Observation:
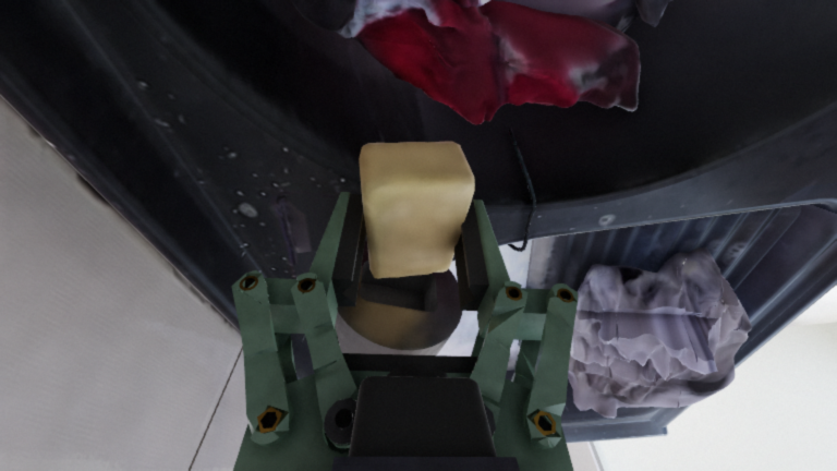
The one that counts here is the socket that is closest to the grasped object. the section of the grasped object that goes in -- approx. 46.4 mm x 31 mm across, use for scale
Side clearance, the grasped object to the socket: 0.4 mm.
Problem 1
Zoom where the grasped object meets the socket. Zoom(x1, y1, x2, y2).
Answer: zoom(280, 80, 560, 360)
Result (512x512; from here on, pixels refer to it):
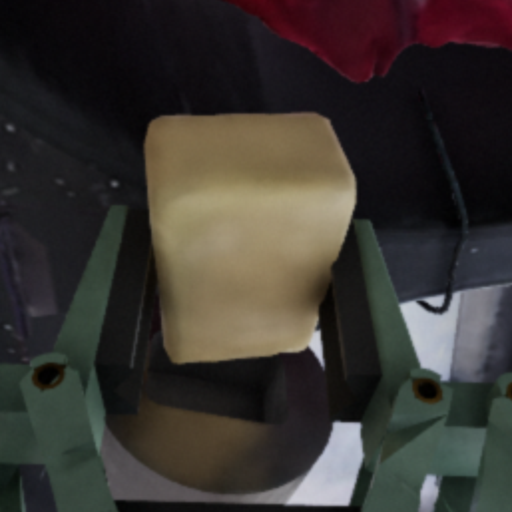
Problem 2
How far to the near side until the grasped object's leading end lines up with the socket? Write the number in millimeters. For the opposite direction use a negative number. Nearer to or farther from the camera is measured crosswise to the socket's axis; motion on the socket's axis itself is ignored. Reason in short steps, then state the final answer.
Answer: Leading end at (233, 324), socket at (219, 375)
Gap along the axis ≈ 15.3 mm
Pushed straight in, it lands at (221, 354)
Its miss has a component of 20.1 px to the far side
Scale that way ≈ 2.2 px/mm
Offset = 20.1 / 2.2 = 9.1 mm
Answer: 9.1
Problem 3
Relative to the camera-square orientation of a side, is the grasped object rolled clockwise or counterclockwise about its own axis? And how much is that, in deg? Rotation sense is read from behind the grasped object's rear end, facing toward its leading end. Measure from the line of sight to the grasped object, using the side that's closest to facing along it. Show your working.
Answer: Across its leading end, its midline runs from (168, 330) to (296, 318)
Square to the camera, that would run from (168, 317) to (298, 331)
So it's rolled about 14° counterclockwise
Answer: 14° counterclockwise
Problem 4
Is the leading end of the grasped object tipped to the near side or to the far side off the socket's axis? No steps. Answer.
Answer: far side
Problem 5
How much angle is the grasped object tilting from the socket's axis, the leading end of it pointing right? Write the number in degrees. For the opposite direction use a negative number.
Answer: 9
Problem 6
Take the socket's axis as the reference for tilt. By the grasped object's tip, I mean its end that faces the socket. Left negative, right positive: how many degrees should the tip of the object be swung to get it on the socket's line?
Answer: -9°
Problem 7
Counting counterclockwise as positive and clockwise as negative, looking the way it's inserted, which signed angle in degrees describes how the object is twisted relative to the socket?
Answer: 11°
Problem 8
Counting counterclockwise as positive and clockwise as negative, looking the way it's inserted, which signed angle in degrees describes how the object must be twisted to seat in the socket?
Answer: -11°
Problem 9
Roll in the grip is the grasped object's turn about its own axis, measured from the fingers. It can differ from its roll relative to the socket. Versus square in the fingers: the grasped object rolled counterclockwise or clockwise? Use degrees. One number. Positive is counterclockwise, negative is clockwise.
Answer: 10
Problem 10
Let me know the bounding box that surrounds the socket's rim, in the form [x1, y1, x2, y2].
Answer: [142, 327, 289, 427]
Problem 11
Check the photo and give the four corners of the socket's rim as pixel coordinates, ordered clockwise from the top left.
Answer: (154, 327), (283, 352), (289, 427), (142, 402)
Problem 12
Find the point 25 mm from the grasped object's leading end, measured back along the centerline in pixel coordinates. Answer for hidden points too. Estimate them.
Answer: (238, 276)
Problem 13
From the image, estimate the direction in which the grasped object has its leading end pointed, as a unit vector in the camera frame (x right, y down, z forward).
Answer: [-0.09, 0.61, 0.79]
